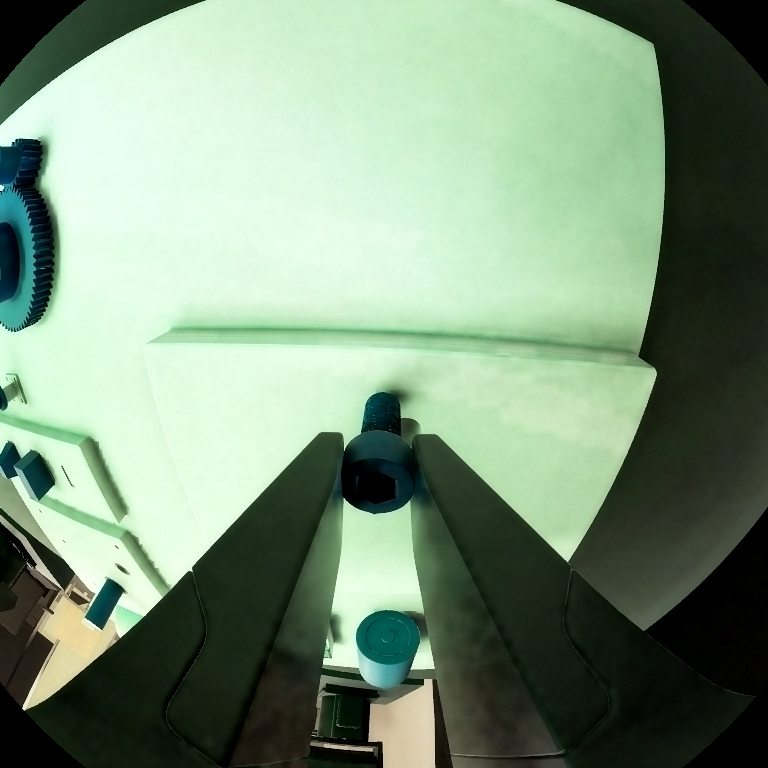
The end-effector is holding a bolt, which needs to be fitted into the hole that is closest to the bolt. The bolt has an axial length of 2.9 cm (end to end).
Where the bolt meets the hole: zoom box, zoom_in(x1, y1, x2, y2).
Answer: zoom_in(290, 310, 510, 530)
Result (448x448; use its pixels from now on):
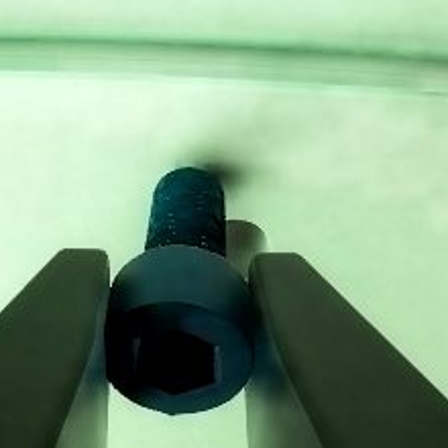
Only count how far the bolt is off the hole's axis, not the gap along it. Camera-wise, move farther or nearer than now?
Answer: Farther
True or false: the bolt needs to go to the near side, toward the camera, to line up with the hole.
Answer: False
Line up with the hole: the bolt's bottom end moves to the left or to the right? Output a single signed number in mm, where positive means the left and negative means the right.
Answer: -5.5
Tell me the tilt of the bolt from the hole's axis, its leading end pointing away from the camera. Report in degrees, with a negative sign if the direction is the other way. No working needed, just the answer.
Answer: 0
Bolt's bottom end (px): (189, 196)
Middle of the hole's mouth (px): (234, 251)
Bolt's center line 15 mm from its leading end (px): (182, 271)
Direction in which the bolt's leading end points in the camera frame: [0.04, -0.43, 0.90]
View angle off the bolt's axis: 29°
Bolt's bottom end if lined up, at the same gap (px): (235, 264)
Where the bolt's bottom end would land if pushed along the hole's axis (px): (189, 184)
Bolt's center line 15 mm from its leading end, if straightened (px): (184, 271)
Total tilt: 1°
